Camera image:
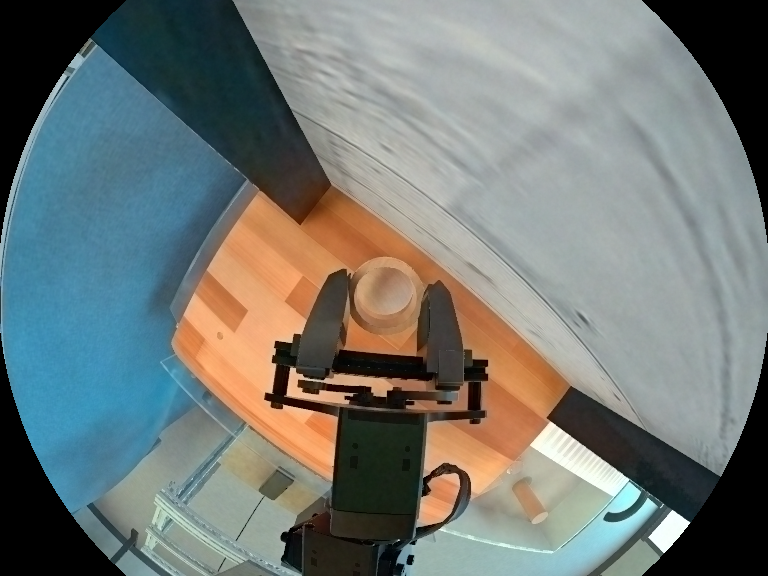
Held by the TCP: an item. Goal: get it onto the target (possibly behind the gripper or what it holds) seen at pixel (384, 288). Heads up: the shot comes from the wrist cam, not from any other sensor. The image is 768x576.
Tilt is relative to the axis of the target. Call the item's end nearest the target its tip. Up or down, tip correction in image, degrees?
Down 8°

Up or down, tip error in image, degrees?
Up 8°

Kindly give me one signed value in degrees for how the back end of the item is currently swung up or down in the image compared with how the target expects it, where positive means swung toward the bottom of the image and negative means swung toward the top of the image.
+8°

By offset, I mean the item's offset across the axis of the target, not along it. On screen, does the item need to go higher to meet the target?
Yes

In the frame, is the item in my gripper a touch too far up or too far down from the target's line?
down
